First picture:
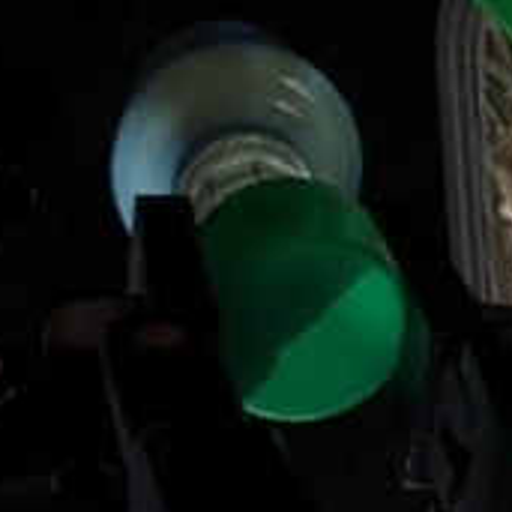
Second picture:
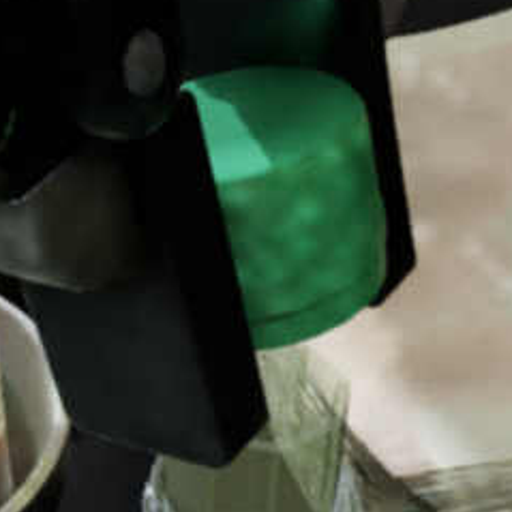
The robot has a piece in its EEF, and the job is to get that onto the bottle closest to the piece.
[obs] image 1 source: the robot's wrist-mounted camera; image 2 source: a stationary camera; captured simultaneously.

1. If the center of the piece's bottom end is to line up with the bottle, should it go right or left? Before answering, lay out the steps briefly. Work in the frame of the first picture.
Leading end at x=280, y=267, bottle at x=257, y=246
Gap along the axis ≈ 16.3 mm
Pushed straight on, it lands at x=271, y=239
Its miss has a component of 13.7 px right
Scale that way ≈ 7.13 px/mm
Offset = 13.7 / 7.13 = 1.9 mm
Answer: Left
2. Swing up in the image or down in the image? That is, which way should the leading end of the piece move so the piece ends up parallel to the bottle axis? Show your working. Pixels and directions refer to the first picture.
Leading end at x=280, y=267
10 mm back along its center line: x=293, y=301
If it were straight, that would be at x=286, y=286
The difference has a component of 15.5 px down in the image
At about 7.94 px/mm, that's 15.5 / 7.94 = 2.0 mm
Its tail end leans asin(2.0 / 10) = 12° that way, so its leading end points up in the image
Answer: Down
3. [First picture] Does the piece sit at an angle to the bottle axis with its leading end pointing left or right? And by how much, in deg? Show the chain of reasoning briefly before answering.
Leading end at x=280, y=267
10 mm back along its center line: x=293, y=301
If it were straight, that would be at x=286, y=286
The difference has a component of 7.5 px right
At about 8.3 px/mm, that's 7.5 / 8.3 = 0.9 mm
Its tail end leans asin(0.9 / 10) = 5° that way, so its leading end points left
Answer: Left, 5 degrees
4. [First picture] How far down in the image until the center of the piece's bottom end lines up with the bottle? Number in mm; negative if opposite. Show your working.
Leading end at x=280, y=267, bottle at x=257, y=246
Gap along the axis ≈ 16.3 mm
Pushed straight on, it lands at x=271, y=239
Its miss has a component of 6.8 px up in the image
Scale that way ≈ 6.91 px/mm
Offset = 6.8 / 6.91 = 1.0 mm
Answer: 1.0
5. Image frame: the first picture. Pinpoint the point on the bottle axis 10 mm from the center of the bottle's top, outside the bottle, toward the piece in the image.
x=261, y=262
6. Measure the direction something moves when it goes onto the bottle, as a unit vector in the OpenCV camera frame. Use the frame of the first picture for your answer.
[0.09, -0.29, 0.95]
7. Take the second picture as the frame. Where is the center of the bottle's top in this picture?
x=258, y=390
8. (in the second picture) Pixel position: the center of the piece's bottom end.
x=264, y=280
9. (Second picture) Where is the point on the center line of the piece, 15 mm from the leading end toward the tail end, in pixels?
x=238, y=152
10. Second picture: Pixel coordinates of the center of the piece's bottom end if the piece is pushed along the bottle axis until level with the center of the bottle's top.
x=257, y=402
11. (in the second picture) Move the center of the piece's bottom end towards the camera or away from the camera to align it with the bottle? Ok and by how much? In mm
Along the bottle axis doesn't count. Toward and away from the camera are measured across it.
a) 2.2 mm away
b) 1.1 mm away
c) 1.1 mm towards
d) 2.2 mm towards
a
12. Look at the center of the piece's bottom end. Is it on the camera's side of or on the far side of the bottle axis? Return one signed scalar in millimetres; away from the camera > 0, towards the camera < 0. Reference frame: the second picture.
-2.2
